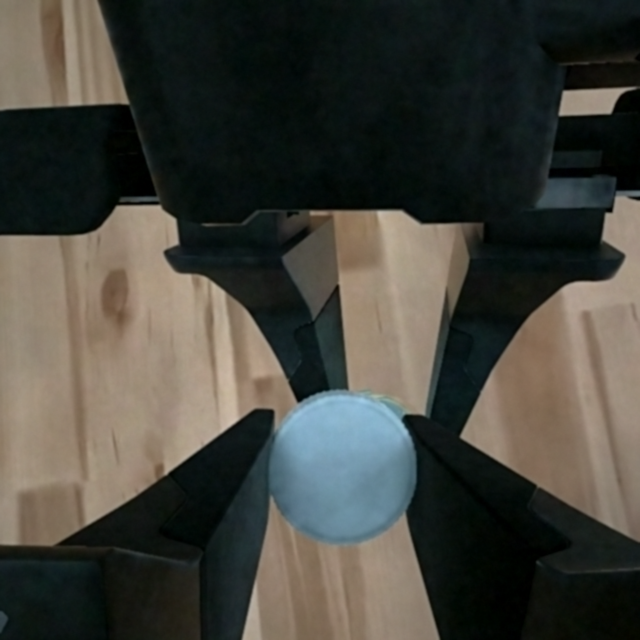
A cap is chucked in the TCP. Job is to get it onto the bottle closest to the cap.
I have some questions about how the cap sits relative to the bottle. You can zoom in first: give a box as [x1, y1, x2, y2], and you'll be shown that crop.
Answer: [190, 320, 450, 580]
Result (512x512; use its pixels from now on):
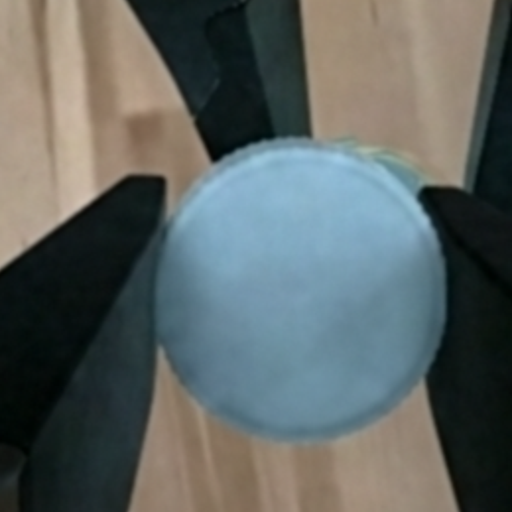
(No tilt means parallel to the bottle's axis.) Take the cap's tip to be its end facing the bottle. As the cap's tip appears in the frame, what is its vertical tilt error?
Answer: Tip tilted up
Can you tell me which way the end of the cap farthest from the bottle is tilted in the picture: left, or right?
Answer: Right
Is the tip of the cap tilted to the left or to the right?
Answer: The tip is tilted to the left.
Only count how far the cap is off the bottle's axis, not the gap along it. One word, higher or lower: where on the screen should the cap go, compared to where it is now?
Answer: higher
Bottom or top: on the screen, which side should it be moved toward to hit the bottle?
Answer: top
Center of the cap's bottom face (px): [296, 277]
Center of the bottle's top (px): [355, 254]
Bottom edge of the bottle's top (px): [357, 367]
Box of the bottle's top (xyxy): [251, 146, 465, 364]
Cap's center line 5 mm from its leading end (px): [300, 291]
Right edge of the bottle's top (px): [466, 255]
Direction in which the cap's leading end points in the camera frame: [-0.03, 0.01, 1.00]
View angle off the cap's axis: 15°
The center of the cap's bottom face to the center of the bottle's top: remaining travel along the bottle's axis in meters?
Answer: Hard to tell when looking along the axis: about 0.0040 to 0.0170 m. A side view would settle it.
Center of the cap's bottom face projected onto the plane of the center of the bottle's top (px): [314, 263]
